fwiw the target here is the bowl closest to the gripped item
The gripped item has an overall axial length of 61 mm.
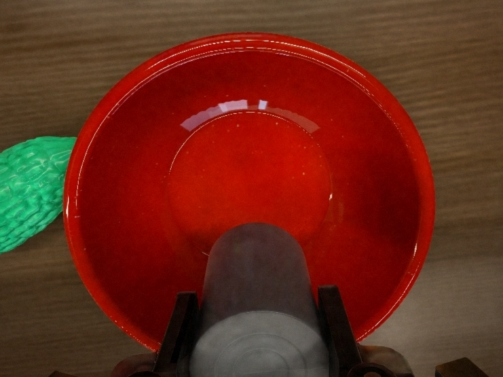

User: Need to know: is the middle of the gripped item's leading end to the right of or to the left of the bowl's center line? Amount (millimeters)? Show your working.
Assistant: Leading end at (257, 266), bowl at (249, 231)
Gap along the axis ≈ 4.9 mm
Pushed straight in, it lands at (256, 261)
Its miss has a component of 6.4 px to the right
Scale that way ≈ 2.29 px/mm
Offset = 6.4 / 2.29 = 2.8 mm
Final answer: right, 2.8 mm
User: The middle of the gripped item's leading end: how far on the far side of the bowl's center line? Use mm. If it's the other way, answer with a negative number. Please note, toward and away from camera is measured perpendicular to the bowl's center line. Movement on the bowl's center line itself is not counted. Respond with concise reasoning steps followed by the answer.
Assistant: Leading end at (257, 266), bowl at (249, 231)
Gap along the axis ≈ 4.9 mm
Pushed straight in, it lands at (256, 261)
Its miss has a component of 30.1 px further from the camera
Scale that way ≈ 2.06 px/mm
Offset = 30.1 / 2.06 = 14.6 mm
Final answer: 14.6
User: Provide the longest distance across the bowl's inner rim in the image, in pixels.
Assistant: 349 px
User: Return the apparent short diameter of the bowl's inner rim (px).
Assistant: 318 px
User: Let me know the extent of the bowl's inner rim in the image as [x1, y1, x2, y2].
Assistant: [74, 49, 423, 369]
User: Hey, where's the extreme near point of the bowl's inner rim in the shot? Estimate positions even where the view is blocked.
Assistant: (244, 48)
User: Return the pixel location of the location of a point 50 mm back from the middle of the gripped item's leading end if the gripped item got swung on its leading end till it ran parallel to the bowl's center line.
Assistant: (260, 346)
